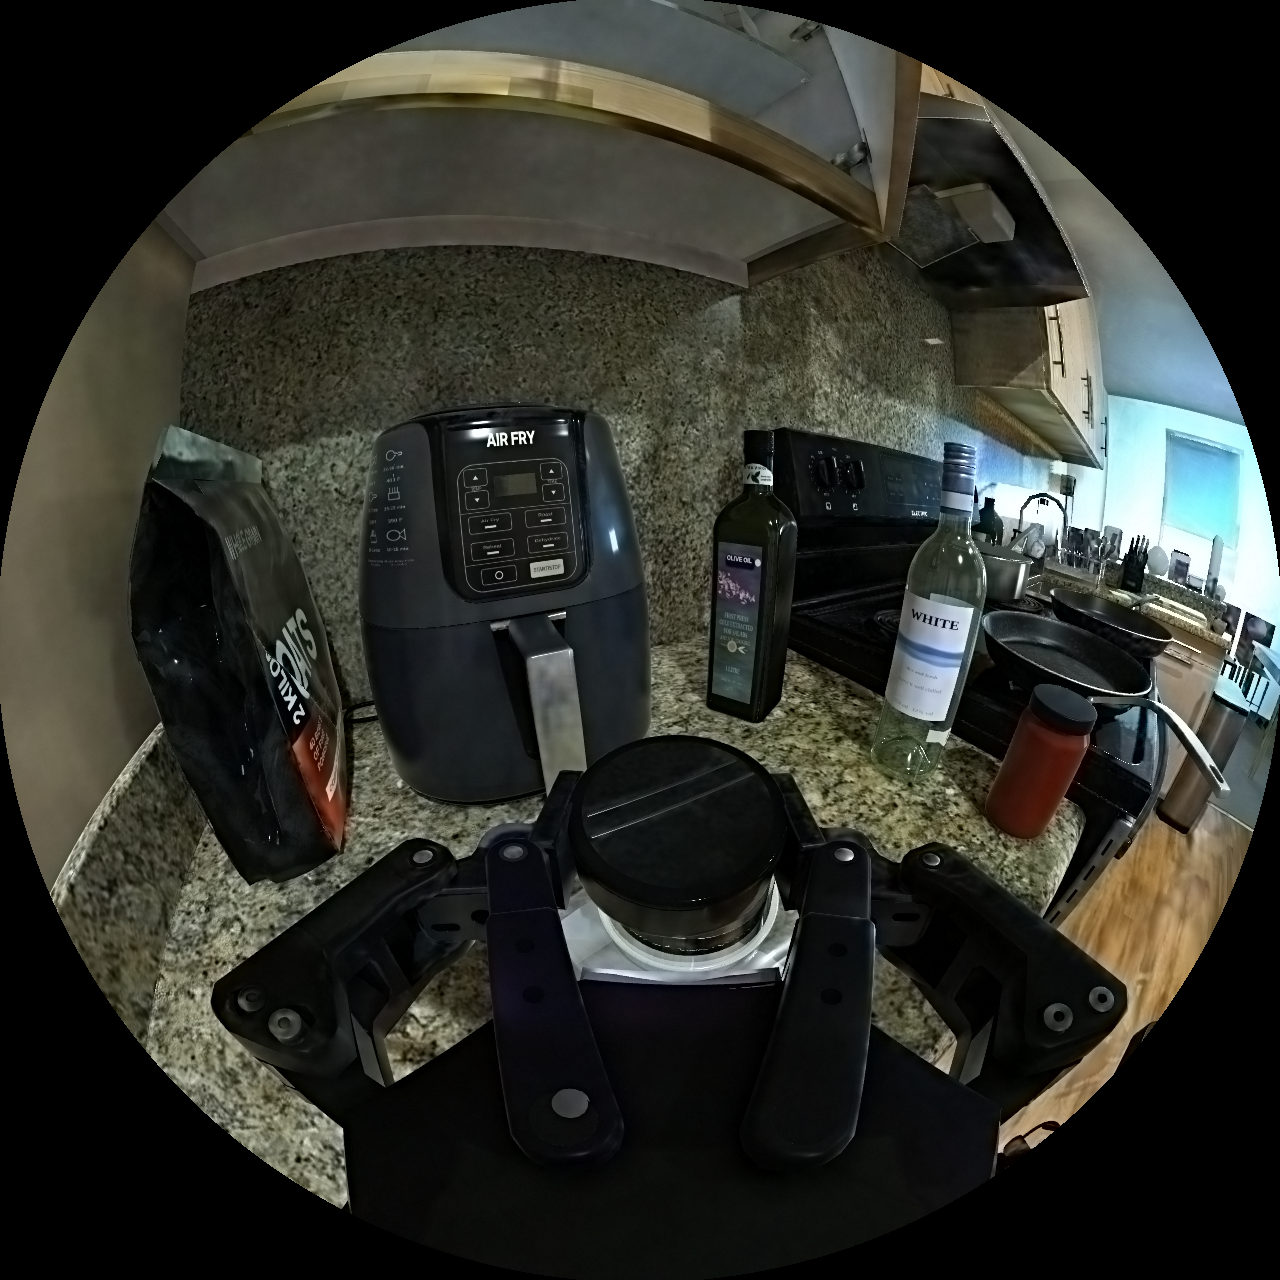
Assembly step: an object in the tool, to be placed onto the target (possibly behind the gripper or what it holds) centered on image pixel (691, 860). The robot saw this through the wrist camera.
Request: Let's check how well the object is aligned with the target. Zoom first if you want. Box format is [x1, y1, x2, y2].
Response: [500, 650, 920, 1070]
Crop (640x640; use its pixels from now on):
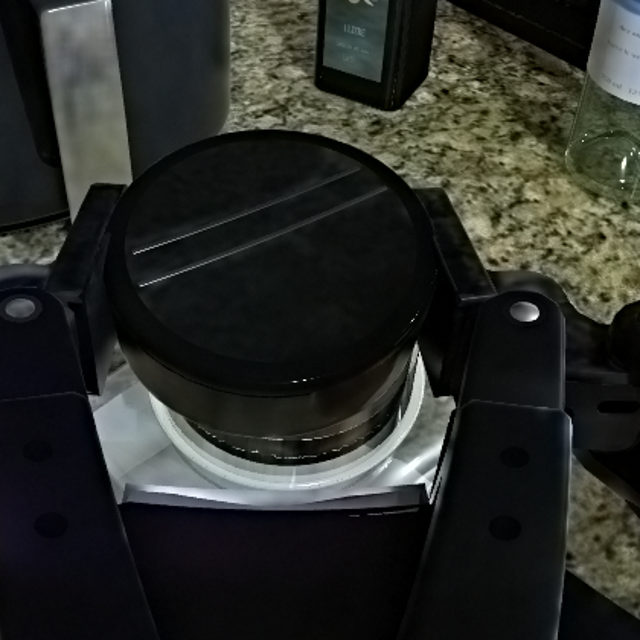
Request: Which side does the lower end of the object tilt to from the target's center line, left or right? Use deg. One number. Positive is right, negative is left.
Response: -0.5
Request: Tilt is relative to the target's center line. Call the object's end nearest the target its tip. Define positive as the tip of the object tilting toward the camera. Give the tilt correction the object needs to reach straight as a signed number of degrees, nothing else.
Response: 7.4
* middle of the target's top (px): (291, 320)
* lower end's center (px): (267, 302)
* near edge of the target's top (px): (284, 430)
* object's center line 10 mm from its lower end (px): (269, 270)
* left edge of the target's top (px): (160, 310)
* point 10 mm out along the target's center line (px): (295, 285)
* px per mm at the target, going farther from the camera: 4.0
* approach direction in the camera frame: [0.02, 0.93, 0.37]
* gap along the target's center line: 5.4 mm
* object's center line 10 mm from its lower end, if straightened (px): (269, 265)
